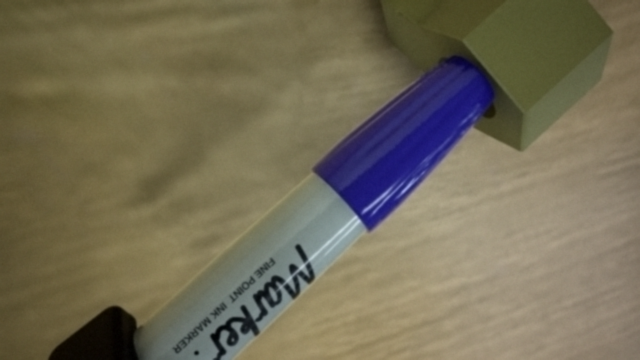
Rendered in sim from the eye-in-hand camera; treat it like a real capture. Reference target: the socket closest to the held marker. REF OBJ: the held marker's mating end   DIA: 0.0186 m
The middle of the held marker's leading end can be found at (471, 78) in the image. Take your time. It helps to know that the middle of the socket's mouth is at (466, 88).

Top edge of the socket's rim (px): (439, 58)
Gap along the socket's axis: 0.8 mm
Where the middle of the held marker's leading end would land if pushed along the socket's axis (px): (474, 76)
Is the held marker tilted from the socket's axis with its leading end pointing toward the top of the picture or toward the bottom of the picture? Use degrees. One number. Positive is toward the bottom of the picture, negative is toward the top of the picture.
-1
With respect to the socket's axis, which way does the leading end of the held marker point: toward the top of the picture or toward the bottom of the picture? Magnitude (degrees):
1° up
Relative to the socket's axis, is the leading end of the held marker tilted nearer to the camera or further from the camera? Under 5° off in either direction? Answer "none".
none
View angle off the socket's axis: 71°
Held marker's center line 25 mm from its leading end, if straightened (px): (396, 146)
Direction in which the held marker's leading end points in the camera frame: [0.73, -0.67, 0.10]
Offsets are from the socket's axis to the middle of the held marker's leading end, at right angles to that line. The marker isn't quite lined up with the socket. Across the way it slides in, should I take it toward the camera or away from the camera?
away
